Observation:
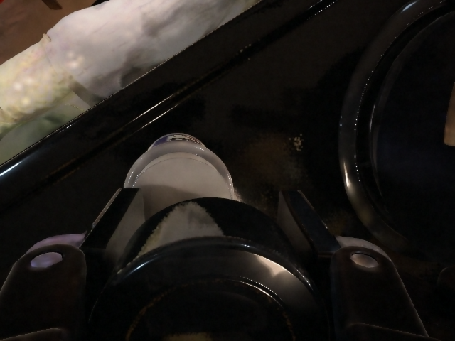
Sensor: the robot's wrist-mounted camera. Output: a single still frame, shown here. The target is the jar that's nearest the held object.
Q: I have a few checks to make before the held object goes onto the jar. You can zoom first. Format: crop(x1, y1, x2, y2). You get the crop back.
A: crop(110, 60, 370, 320)
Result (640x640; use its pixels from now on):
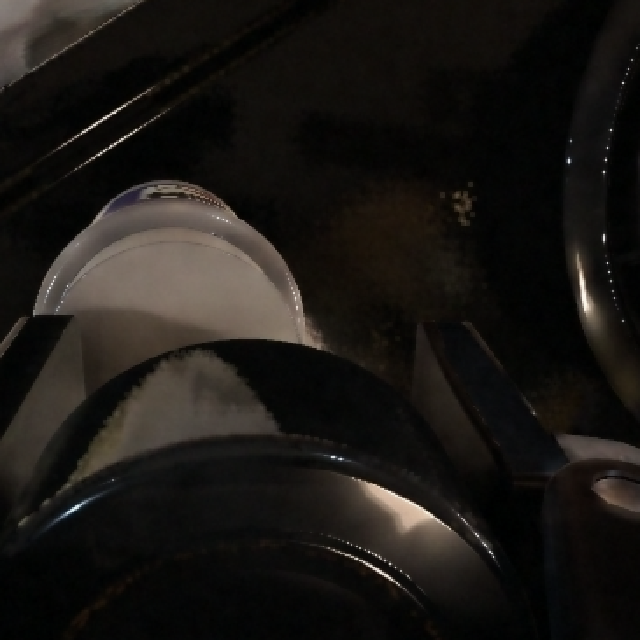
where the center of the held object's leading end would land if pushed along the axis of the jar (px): (217, 416)
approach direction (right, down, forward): [-0.17, -0.17, 0.97]
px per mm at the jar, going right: 6.9

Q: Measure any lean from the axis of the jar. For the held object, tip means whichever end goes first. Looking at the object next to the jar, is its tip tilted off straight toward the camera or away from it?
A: Its tip is tilted off toward the camera.
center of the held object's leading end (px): (245, 547)
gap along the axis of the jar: 37.0 mm
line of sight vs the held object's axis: 34 degrees
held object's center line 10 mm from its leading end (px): (247, 616)
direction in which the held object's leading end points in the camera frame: [-0.07, -0.23, 0.97]

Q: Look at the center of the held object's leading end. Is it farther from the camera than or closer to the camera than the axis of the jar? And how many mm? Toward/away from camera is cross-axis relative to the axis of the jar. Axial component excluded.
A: 8.1 mm farther
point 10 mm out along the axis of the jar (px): (175, 393)

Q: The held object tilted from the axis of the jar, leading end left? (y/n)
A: no

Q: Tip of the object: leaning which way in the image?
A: Right
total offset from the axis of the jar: 9.7 mm
